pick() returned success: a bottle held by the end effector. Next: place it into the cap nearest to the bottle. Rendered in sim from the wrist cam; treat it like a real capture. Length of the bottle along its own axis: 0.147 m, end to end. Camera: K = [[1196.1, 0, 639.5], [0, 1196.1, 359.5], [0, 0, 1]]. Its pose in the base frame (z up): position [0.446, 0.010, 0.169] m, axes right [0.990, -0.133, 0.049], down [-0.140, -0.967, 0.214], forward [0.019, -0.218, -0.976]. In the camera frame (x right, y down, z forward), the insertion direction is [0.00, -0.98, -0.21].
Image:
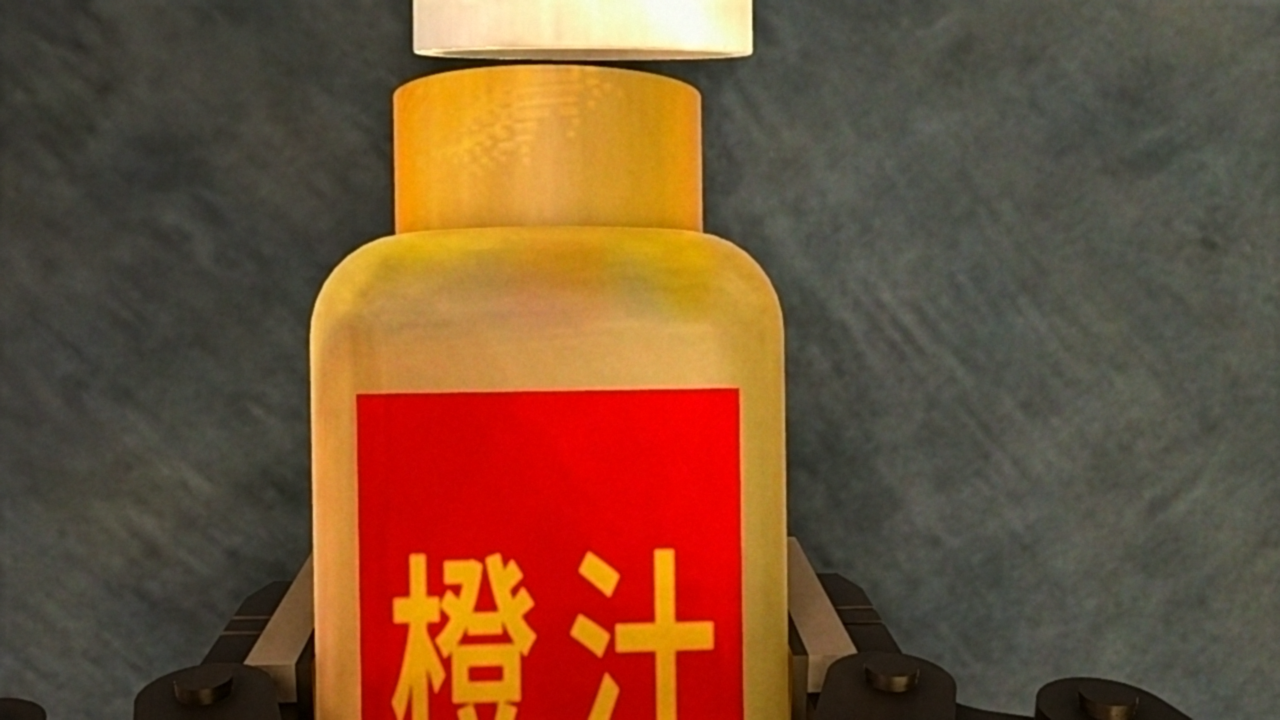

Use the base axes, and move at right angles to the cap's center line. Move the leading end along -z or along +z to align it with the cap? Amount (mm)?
Can't tell exactly from this view: probably between 9.0 mm -z and 6.0 mm +z. A closer look or another angle would help.
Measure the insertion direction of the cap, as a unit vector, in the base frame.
[0.13, 0.99, 0.00]
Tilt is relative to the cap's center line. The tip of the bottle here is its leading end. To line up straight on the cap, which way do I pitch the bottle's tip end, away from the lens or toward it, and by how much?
Toward the lens, 12°
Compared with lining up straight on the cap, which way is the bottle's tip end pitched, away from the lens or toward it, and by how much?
Away from the lens, 12°
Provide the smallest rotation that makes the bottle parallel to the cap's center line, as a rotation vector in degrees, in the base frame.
[12, -2, 0]
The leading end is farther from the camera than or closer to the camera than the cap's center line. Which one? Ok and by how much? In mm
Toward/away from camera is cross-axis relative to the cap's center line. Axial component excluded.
Hard to tell from this view: somewhere between 13.0 mm closer and 1.0 mm farther. A closer look or another angle would help.
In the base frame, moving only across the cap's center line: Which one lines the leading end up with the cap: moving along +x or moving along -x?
+x
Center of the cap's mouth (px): (584, 54)
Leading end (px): (548, 100)
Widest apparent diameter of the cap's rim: 303 px
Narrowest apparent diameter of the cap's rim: 11 px
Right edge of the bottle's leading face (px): (699, 100)
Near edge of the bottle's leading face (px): (545, 64)
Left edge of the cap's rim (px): (431, 53)
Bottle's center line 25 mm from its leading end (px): (551, 317)
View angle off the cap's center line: 88°
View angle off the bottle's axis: 78°
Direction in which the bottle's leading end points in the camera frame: [-0.01, -1.00, -0.01]
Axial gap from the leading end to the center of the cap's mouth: 5.3 mm
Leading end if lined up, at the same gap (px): (584, 100)
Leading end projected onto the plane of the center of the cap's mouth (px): (547, 53)
